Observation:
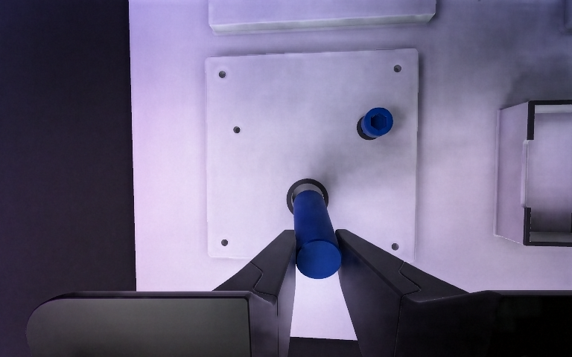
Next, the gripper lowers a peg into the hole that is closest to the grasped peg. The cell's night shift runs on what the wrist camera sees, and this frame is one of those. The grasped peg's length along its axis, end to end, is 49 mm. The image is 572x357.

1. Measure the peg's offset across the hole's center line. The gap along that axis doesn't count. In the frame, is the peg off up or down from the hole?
down
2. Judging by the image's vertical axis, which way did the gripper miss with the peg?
Down
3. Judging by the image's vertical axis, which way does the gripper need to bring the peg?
Up
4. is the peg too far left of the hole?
no
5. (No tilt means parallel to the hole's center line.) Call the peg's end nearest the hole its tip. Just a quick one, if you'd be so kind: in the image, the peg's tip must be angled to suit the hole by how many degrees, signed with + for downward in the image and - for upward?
+15°
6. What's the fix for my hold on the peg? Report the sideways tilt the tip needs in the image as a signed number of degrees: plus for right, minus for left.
4°
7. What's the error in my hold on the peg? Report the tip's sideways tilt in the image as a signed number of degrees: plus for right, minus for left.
-4°
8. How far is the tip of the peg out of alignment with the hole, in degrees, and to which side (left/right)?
4 degrees, left
